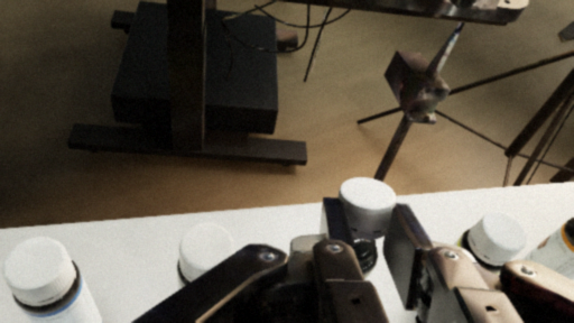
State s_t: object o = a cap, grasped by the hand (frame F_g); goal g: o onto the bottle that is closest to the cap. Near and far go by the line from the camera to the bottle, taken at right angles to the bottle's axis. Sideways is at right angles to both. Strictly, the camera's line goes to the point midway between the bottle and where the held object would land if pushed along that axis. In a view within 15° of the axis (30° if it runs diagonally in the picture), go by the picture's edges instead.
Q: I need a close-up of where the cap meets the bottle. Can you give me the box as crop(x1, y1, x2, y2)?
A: crop(260, 150, 410, 300)
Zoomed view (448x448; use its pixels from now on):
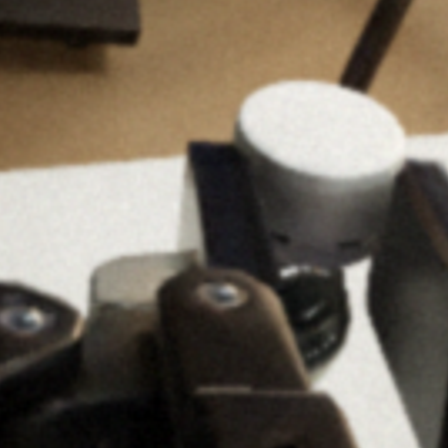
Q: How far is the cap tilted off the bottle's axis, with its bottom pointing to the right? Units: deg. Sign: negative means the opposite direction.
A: 14
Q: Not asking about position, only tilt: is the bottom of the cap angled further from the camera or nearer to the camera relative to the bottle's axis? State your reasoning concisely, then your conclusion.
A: Bottom at (304, 214)
10 mm back along its center line: (316, 150)
If it were straight, that would be at (327, 171)
The difference has a component of 16.3 px further from the camera
At about 6.38 px/mm, that's 16.3 / 6.38 = 2.6 mm
Its rear end leans asin(2.6 / 10) = 15° that way, so its bottom points nearer to the camera
Final answer: Nearer
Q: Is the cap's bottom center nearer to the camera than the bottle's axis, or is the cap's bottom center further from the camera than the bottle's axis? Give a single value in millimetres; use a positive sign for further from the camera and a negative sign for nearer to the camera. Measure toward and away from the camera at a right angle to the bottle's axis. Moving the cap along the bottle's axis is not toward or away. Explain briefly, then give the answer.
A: Bottom at (304, 214), bottle at (292, 272)
Gap along the axis ≈ 24.2 mm
Pushed straight on, it lands at (255, 303)
Its miss has a component of 44.9 px nearer to the camera
Scale that way ≈ 5.91 px/mm
Offset = 44.9 / 5.91 = 7.6 mm
Final answer: -7.6
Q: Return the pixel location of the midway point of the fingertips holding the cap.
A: (304, 222)
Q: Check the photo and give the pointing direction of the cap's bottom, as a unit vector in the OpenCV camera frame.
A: [-0.07, 0.85, 0.52]
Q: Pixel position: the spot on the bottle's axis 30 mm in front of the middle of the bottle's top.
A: (357, 157)
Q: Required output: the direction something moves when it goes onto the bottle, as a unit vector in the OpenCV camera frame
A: [-0.16, 0.62, 0.77]
